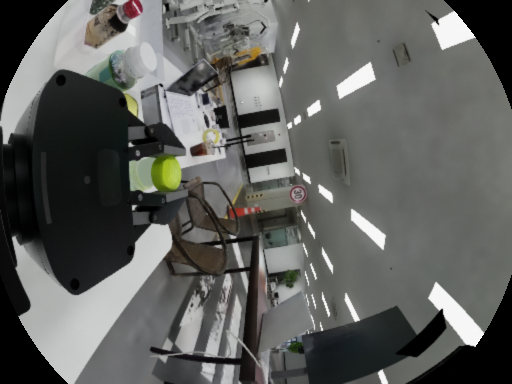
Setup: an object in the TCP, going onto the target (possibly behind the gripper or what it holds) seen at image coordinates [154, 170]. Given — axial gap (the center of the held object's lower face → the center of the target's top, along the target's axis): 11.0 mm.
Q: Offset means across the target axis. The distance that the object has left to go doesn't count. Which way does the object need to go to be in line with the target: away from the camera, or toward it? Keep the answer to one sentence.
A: It needs to go away from the camera.
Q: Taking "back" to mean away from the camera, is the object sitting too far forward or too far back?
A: too far forward
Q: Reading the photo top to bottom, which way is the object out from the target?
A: Toward the bottom
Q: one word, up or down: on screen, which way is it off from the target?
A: down
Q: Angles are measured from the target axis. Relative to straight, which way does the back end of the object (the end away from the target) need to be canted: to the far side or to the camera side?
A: Far side
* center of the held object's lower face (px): (162, 173)
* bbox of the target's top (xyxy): [146, 156, 162, 184]
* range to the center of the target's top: 17.7 cm
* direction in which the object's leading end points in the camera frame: [-0.99, 0.02, 0.16]
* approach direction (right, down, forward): [-0.98, 0.17, 0.07]
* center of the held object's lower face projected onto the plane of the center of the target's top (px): (152, 176)
